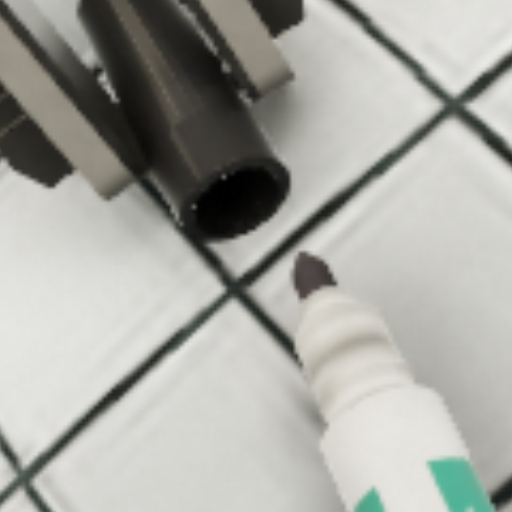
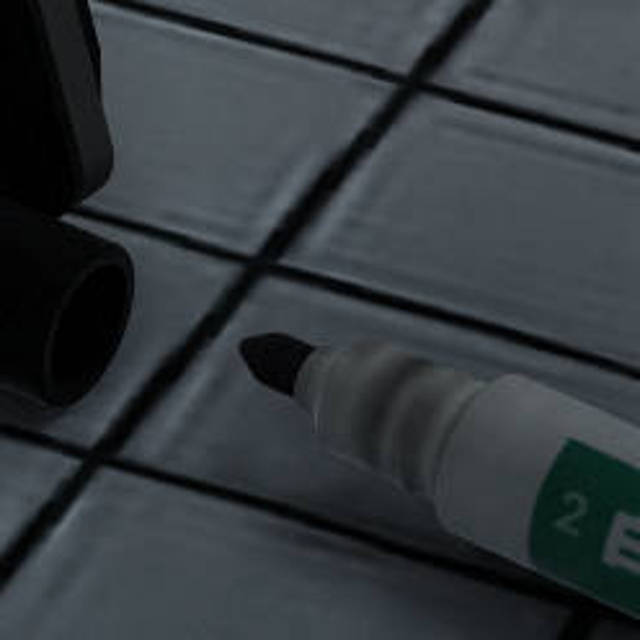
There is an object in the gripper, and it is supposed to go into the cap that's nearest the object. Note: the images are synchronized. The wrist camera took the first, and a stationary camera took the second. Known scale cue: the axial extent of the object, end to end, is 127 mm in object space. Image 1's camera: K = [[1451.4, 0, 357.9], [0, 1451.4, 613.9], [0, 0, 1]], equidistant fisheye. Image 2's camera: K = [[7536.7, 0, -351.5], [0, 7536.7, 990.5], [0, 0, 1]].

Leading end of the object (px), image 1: (300, 253)
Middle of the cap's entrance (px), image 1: (236, 201)
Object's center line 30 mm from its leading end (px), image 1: (393, 451)
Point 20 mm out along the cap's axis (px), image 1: (301, 315)
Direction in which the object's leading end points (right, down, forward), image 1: [-0.37, -0.86, 0.35]
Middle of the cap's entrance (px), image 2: (88, 327)
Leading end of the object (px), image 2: (242, 344)
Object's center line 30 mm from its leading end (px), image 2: (521, 469)
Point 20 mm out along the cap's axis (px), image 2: (278, 406)
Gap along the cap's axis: 13.5 mm
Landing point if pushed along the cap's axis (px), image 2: (114, 291)
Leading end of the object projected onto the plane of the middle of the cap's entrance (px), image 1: (256, 178)
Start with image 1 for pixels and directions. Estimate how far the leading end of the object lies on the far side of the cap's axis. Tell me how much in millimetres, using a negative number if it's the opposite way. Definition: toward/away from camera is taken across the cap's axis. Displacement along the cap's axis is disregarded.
-2.2
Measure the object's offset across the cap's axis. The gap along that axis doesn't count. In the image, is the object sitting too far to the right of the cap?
Yes
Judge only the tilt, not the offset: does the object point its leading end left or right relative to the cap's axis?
Right
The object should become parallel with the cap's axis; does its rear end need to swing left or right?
Right
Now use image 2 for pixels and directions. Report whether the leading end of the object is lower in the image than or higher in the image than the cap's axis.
Higher
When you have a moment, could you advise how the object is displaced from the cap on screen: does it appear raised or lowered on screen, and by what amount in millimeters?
Raised, 3.8 mm
